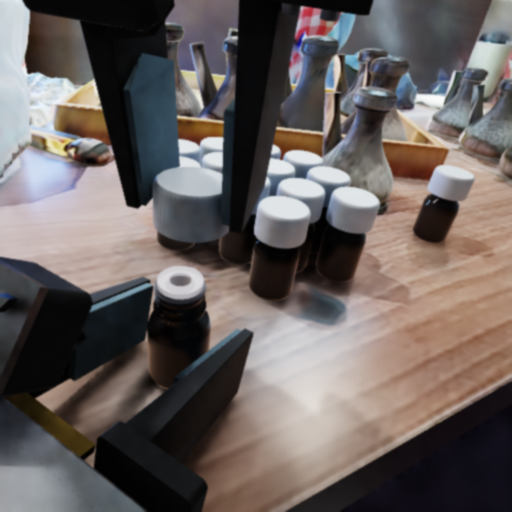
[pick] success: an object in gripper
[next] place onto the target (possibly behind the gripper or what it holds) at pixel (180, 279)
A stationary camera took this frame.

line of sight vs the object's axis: 61 deg
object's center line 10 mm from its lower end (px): [193, 197]
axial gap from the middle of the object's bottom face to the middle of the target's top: 0.0197 m
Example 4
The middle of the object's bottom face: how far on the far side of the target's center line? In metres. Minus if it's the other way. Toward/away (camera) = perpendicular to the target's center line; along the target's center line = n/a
0.0075
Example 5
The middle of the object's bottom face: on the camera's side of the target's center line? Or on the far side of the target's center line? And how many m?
0.0075 m to the far side
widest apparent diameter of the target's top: 47 px
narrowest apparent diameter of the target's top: 28 px
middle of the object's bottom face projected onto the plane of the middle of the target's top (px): [190, 267]
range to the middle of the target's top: 14.7 cm
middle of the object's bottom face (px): [192, 222]
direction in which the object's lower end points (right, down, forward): [-0.13, 0.83, 0.54]
